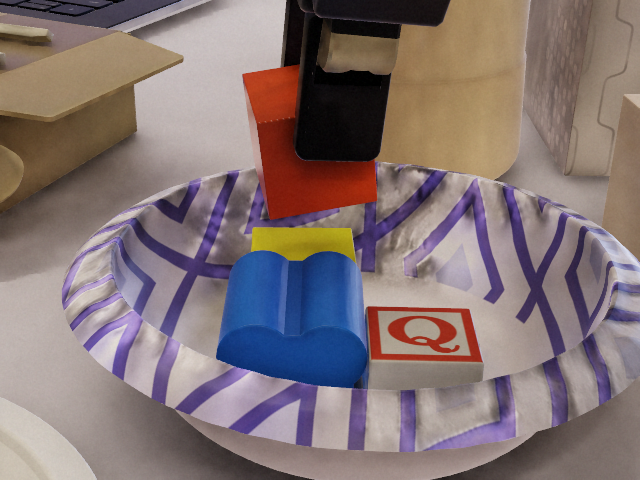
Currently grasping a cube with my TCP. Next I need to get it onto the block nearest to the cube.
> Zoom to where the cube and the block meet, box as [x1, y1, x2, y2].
[140, 30, 400, 290]
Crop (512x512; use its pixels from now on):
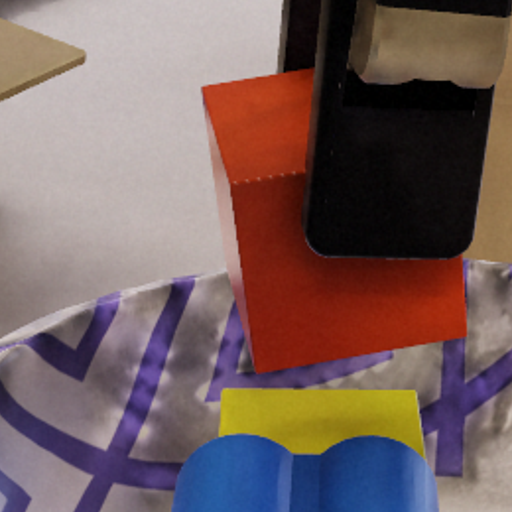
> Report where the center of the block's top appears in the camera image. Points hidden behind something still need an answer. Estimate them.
(321, 430)
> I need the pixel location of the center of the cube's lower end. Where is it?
(342, 301)
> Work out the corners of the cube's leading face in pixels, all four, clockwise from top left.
(225, 266), (422, 233), (468, 337), (255, 375)
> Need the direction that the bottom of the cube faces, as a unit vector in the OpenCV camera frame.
[0.09, 0.81, 0.57]
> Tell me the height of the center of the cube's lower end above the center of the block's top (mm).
19.7
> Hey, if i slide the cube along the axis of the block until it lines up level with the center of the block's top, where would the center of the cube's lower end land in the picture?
(340, 428)
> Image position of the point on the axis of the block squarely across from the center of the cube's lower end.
(323, 302)
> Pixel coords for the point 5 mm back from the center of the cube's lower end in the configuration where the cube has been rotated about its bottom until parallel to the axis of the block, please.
(343, 267)
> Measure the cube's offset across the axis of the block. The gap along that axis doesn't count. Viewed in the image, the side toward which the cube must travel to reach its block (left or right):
Left
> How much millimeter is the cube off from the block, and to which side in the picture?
2.7 mm to the right
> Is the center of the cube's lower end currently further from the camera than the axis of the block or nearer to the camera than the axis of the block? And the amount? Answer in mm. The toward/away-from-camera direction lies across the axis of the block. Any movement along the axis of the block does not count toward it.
0.6 mm further
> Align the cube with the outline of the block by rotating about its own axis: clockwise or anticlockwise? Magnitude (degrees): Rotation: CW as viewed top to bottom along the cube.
8.4° clockwise
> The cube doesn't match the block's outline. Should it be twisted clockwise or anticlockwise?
clockwise
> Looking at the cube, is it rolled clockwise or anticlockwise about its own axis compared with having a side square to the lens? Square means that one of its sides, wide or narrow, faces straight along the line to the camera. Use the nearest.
Anticlockwise
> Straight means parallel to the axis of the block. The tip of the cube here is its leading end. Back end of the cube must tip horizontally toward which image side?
Right
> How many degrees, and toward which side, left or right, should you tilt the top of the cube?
6.2 degrees, right
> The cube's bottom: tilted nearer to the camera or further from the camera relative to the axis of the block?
Further
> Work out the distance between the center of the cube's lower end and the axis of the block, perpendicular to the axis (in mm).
2.8
